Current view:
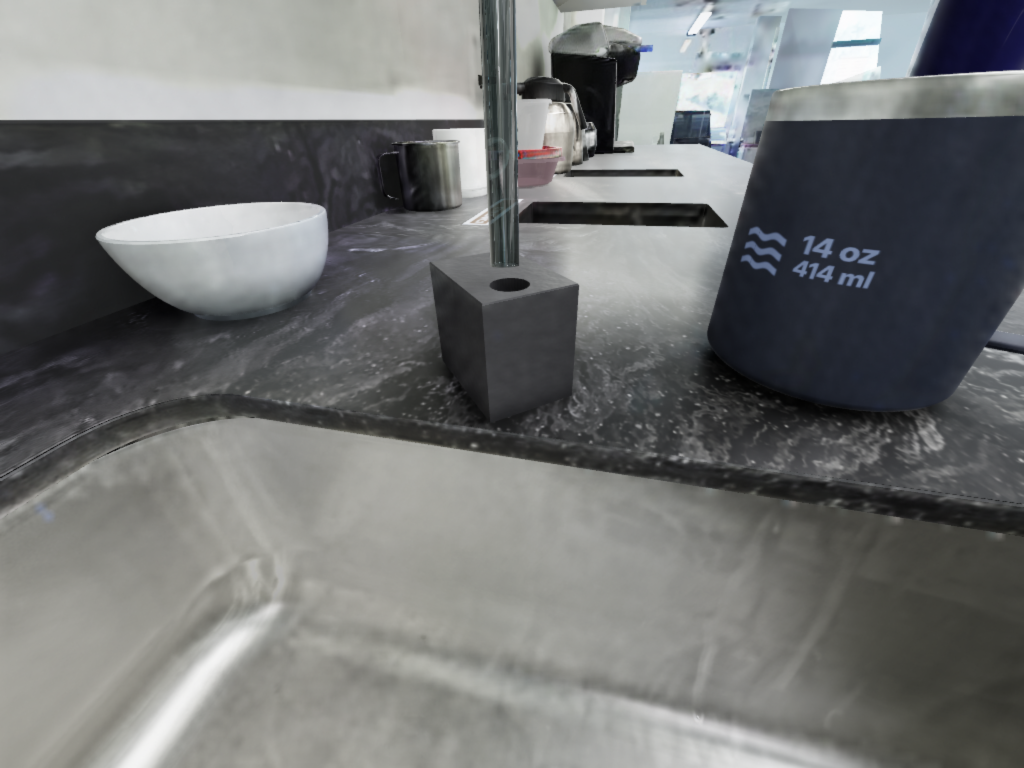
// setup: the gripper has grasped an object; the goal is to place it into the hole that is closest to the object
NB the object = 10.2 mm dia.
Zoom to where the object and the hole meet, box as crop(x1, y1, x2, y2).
crop(420, 160, 580, 320)
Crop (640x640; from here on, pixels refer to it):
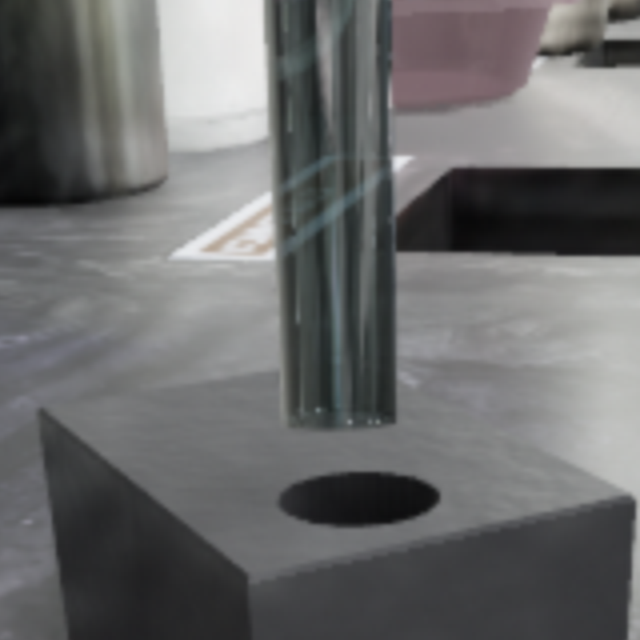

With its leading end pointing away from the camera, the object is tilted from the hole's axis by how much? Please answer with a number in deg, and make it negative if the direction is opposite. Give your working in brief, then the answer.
If it were straight, the object would be seen about 73° from end-on
It's seen about 81° from end-on
Its top leans 81 - 73 = 8° away from the camera, so its leading end points toward the camera
=> -8

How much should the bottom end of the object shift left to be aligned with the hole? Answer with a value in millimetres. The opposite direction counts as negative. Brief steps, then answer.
Leading end at (339, 421), hole at (358, 498)
Gap along the axis ≈ 6.1 mm
Pushed straight in, it lands at (342, 489)
Its miss has a component of 16.3 px left
Scale that way ≈ 11.26 px/mm
Offset = 16.3 / 11.26 = 1.4 mm
=> -1.4

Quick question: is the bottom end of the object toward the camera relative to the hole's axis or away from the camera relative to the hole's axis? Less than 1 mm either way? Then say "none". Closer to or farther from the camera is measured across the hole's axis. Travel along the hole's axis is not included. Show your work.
Leading end at (339, 421), hole at (358, 498)
Gap along the axis ≈ 6.1 mm
Pushed straight in, it lands at (342, 489)
Its miss has a component of 9.0 px away from the camera
Scale that way ≈ 3.77 px/mm
Offset = 9.0 / 3.77 = 2.4 mm
=> away
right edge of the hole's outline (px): (440, 495)
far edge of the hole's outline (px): (357, 471)
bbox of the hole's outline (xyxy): [277, 472, 439, 526]
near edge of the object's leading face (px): (339, 430)
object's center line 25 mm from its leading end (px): (330, 101)
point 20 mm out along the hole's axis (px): (351, 259)
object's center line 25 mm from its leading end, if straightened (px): (328, 104)
